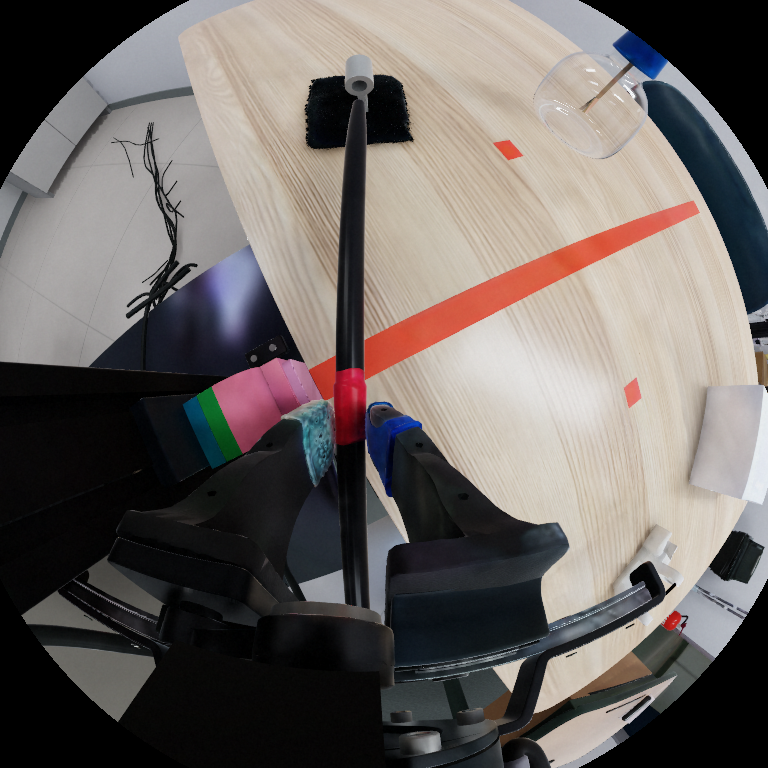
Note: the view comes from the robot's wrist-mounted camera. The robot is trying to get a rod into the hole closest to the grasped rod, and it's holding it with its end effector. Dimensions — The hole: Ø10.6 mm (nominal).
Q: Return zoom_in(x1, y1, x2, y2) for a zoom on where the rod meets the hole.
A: zoom_in(320, 50, 420, 150)
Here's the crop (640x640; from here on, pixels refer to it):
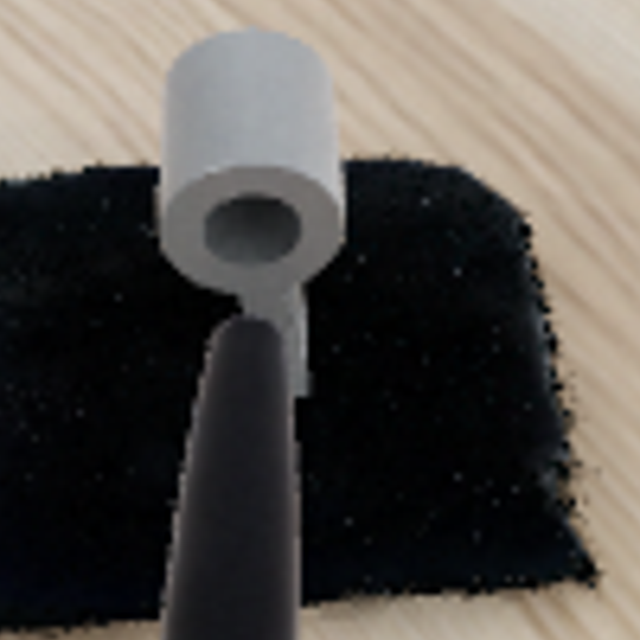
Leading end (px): (249, 332)
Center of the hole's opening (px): (252, 230)
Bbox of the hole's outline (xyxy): [201, 194, 302, 265]
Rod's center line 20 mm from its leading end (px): (241, 435)
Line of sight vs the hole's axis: 33°
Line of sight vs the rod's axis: 33°
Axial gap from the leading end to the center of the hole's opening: 21 mm
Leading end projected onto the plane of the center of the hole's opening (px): (246, 231)
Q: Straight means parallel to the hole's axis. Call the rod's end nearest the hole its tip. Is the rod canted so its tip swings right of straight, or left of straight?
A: Right
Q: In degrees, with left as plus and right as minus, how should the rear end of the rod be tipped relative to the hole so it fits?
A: -3°
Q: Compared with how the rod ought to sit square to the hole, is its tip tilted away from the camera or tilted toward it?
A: Away from the camera
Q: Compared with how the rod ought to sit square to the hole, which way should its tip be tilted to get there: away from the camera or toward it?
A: Toward it
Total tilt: 5°
